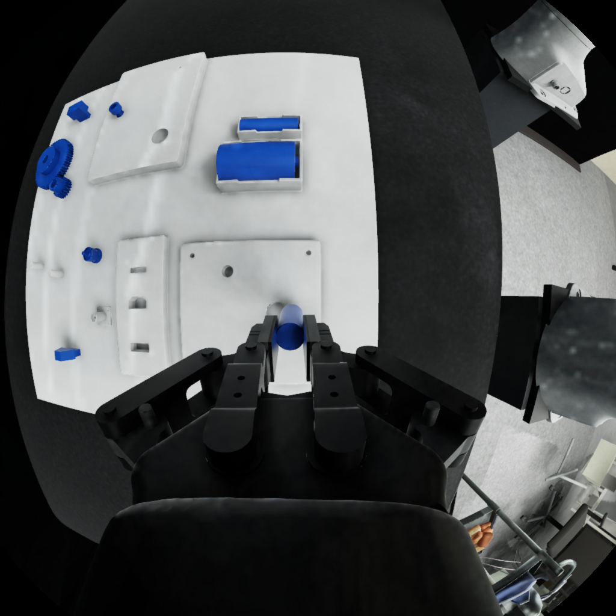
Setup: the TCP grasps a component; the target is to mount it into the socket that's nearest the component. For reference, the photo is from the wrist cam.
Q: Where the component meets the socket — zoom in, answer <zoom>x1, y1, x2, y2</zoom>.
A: <zoom>220, 260, 320, 360</zoom>
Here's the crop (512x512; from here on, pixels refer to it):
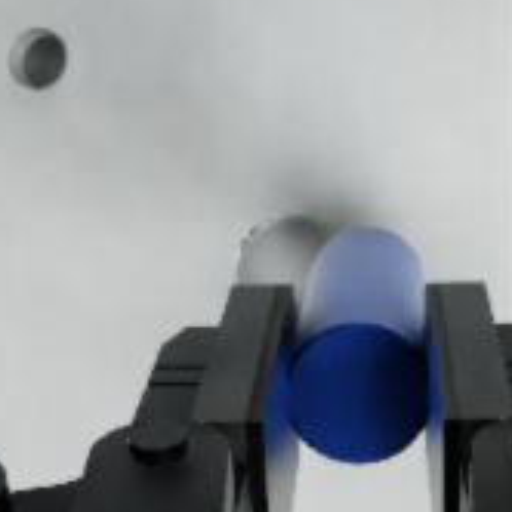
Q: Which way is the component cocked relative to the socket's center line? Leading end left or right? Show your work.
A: Leading end at (367, 281)
30 mm back along its center line: (362, 344)
If it were straight, that would be at (369, 298)
The difference has a component of 7.7 px left
At about 8.41 px/mm, that's 7.7 / 8.41 = 0.9 mm
Its tail end leans asin(0.9 / 30) = 2° that way, so its leading end points right
=> Right
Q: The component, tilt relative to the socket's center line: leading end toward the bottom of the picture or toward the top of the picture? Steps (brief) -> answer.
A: Leading end at (367, 281)
30 mm back along its center line: (362, 344)
If it were straight, that would be at (369, 298)
The difference has a component of 46.2 px toward the bottom of the picture
At about 8.37 px/mm, that's 46.2 / 8.37 = 5.5 mm
Its tail end leans asin(5.5 / 30) = 11° that way, so its leading end points toward the top of the picture
=> Up
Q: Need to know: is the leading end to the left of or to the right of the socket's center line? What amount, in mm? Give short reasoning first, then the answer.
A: Leading end at (367, 281), socket at (291, 275)
Gap along the axis ≈ 6.5 mm
Pushed straight in, it lands at (367, 278)
Its miss has a component of 75.7 px right
Scale that way ≈ 6.89 px/mm
Offset = 75.7 / 6.89 = 11.0 mm
=> 11.0 mm right
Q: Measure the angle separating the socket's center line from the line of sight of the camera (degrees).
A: 4
